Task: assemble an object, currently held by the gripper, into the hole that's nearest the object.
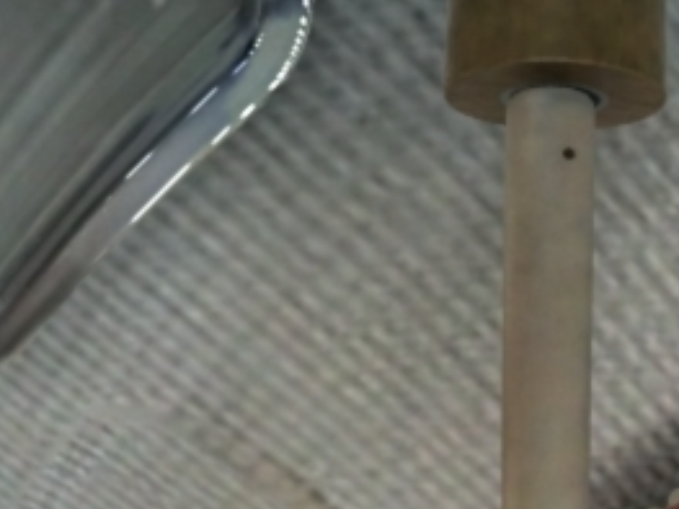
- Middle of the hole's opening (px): (554, 99)
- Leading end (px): (550, 96)
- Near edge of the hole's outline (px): (555, 84)
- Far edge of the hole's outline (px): (554, 113)
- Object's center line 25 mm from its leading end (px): (548, 229)
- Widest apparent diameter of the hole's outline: 91 px
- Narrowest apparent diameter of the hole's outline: 28 px
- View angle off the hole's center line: 71°
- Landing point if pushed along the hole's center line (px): (551, 85)
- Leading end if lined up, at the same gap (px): (554, 110)

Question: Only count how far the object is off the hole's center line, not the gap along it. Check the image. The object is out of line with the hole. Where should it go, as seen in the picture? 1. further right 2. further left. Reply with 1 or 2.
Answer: 1

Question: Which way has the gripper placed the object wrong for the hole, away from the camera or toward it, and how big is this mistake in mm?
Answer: Toward the camera, 8 mm.

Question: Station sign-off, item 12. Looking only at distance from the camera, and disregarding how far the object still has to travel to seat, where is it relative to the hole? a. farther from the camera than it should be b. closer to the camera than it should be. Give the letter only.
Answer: b
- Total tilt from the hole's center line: 1°
